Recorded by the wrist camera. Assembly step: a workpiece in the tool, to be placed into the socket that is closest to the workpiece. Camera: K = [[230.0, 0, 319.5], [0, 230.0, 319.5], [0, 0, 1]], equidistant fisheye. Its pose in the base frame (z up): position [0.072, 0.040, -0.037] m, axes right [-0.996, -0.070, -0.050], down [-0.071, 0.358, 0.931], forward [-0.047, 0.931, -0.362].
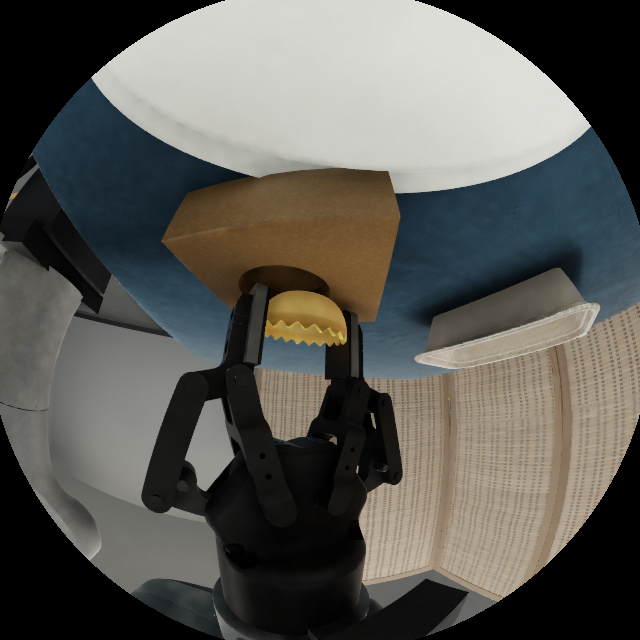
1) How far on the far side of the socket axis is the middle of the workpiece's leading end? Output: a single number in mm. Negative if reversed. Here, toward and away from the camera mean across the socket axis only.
1.5
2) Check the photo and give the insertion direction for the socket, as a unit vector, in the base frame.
[0.00, 0.00, -1.00]
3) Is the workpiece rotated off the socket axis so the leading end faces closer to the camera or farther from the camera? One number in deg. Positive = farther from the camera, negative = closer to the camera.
-7
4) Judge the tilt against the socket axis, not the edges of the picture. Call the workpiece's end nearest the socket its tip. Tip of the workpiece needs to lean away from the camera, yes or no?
Yes
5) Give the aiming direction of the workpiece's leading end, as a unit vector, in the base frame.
[-0.06, -0.11, -0.99]
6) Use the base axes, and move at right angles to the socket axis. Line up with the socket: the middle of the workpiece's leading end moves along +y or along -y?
-y
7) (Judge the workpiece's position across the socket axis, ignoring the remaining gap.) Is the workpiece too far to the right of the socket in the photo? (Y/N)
Y
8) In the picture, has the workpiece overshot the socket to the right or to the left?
It has overshot to the right.
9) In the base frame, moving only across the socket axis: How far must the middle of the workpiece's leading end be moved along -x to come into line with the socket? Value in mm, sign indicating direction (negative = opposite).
-11.8
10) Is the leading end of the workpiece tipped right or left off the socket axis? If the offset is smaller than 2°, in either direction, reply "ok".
Right
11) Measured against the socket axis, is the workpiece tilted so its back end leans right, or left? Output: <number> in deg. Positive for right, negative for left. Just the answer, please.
-3
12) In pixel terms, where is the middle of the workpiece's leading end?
(305, 298)
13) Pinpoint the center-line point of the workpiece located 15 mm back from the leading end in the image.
(302, 326)
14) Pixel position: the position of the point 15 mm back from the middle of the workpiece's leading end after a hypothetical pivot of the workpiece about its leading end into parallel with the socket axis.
(303, 325)
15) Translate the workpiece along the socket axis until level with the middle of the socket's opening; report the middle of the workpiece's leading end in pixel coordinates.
(306, 295)
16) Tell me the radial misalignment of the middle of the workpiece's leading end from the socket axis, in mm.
12.0
